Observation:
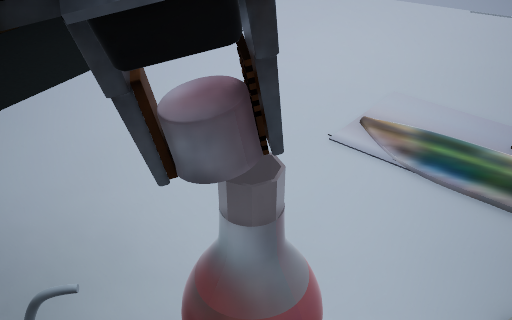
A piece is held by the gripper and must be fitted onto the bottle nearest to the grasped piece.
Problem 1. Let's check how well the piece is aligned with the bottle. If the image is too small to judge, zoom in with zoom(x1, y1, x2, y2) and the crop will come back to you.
zoom(120, 20, 360, 260)
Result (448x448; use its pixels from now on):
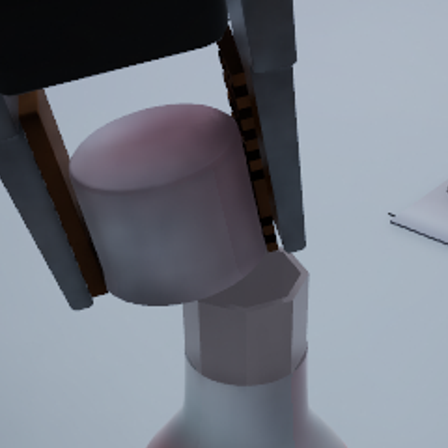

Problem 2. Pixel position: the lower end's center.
(183,250)

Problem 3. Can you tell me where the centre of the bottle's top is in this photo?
(245,274)

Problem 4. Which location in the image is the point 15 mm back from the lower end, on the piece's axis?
(163,180)

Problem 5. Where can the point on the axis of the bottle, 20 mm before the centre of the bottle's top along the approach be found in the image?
(244,182)

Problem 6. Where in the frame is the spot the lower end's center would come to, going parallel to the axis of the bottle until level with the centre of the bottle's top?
(185,287)

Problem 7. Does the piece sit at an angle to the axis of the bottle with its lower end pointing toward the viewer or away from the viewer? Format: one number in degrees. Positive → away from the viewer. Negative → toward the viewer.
2

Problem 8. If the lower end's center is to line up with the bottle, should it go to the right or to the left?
Right

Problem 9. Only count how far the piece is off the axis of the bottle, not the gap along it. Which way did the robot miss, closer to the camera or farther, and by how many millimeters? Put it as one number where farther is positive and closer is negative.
-3.8 mm

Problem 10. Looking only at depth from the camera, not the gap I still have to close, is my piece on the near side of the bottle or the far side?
It's on the near side.

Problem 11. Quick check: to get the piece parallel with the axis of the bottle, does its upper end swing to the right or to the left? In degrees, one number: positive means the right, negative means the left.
11
